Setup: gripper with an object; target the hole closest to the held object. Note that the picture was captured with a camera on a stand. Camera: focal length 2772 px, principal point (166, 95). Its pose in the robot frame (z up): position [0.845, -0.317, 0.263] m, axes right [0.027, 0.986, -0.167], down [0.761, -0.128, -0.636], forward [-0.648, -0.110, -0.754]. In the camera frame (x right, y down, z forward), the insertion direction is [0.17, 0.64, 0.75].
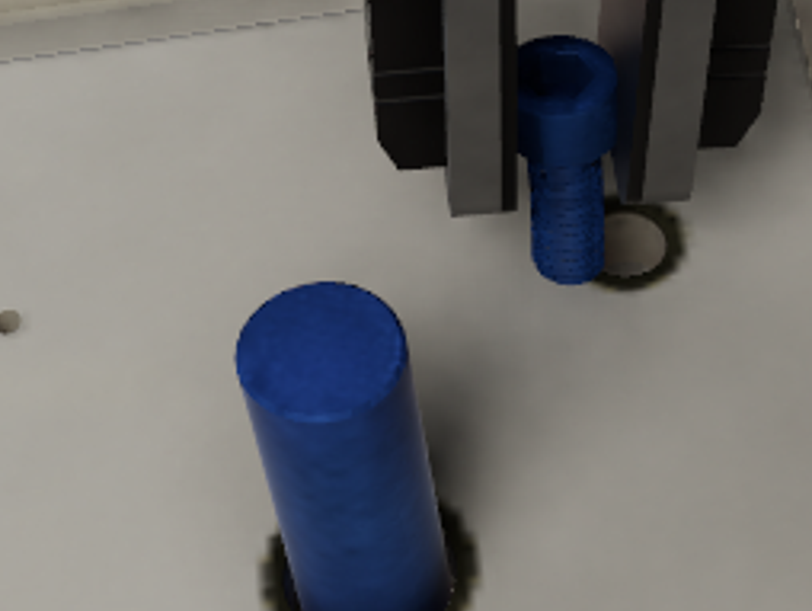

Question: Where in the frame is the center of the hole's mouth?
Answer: (624, 241)

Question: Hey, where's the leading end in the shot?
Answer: (568, 259)

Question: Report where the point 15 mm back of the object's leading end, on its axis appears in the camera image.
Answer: (562, 162)

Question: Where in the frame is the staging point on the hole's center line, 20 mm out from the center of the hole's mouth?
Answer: (616, 126)

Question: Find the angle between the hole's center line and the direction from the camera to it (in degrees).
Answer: 37 degrees

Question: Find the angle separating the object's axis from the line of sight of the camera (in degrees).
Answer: 43 degrees

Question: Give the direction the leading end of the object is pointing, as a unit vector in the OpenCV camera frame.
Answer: [0.14, 0.73, 0.67]

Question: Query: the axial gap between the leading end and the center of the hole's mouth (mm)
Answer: 0.7 mm

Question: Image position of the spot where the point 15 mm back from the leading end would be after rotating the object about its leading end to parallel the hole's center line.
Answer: (560, 175)

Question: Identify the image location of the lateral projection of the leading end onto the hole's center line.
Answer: (624, 237)

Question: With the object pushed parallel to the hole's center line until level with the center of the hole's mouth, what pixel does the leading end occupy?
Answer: (568, 263)

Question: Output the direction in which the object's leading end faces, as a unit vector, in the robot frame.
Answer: [0.12, -0.03, -0.99]

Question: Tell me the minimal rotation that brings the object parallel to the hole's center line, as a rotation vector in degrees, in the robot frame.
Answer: [2, 7, 0]

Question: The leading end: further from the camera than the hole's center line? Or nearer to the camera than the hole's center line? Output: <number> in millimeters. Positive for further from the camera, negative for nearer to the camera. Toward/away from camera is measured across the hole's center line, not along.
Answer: -2.4

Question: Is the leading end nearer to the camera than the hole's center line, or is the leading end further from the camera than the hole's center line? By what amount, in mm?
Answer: Nearer, 2.4 mm

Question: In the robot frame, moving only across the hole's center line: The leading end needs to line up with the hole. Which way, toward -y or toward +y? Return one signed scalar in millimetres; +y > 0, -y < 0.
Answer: 6.4

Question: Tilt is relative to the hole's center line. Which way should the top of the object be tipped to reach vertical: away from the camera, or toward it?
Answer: toward

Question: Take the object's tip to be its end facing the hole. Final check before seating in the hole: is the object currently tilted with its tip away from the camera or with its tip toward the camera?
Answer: It is tilted with its tip 7° toward the camera.
